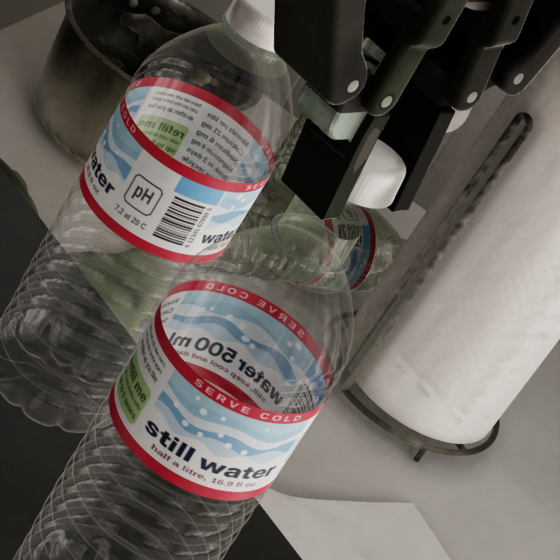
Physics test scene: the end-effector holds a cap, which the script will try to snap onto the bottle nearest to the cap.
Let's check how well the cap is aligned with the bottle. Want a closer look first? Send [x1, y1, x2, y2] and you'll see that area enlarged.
[220, 110, 420, 310]
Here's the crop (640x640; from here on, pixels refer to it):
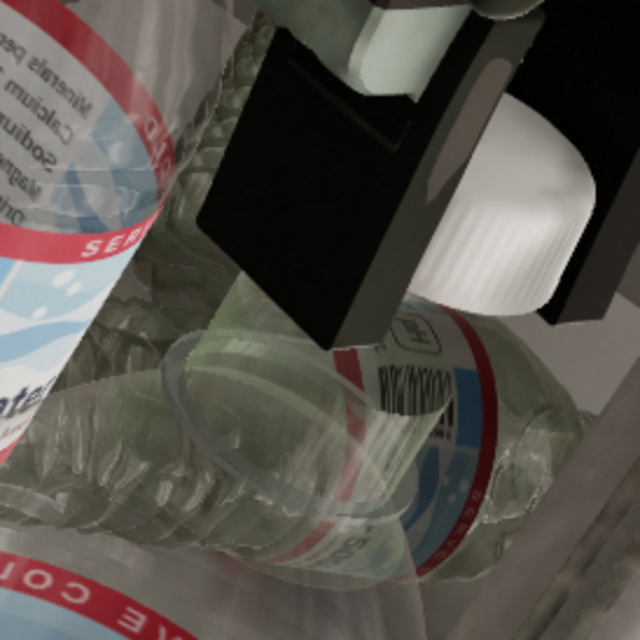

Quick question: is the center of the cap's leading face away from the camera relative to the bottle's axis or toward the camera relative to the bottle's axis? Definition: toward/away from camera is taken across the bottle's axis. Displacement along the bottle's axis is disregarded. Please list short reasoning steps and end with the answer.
Lower end at (426, 230), bottle at (293, 419)
Gap along the axis ≈ 23.3 mm
Pushed straight on, it lands at (313, 410)
Its miss has a component of 17.7 px away from the camera
Scale that way ≈ 4.86 px/mm
Offset = 17.7 / 4.86 = 3.6 mm
So: Away

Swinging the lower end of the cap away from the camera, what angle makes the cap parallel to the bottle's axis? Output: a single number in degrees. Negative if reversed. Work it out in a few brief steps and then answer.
Lower end at (426, 230)
10 mm back along its center line: (469, 146)
If it were straight, that would be at (476, 150)
The difference has a component of 0.5 px away from the camera
At about 4.52 px/mm, that's 0.5 / 4.52 = 0.1 mm
Its back end leans asin(0.1 / 10) = 1° that way, so its lower end points toward the camera
So: 1

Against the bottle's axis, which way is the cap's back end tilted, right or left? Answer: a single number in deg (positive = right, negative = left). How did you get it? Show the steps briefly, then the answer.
Lower end at (426, 230)
10 mm back along its center line: (469, 146)
If it were straight, that would be at (476, 150)
The difference has a component of 8.2 px left
At about 10.47 px/mm, that's 8.2 / 10.47 = 0.8 mm
Its back end leans asin(0.8 / 10) = 5° that way, so its lower end points right
So: -5

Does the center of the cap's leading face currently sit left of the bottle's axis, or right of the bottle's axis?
Right

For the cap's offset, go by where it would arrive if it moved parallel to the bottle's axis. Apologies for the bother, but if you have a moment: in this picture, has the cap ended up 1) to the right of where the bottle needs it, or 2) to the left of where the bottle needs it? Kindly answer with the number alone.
1

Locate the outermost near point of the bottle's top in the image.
(256, 478)

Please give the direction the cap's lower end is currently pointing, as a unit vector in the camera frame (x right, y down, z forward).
[-0.39, 0.78, 0.49]
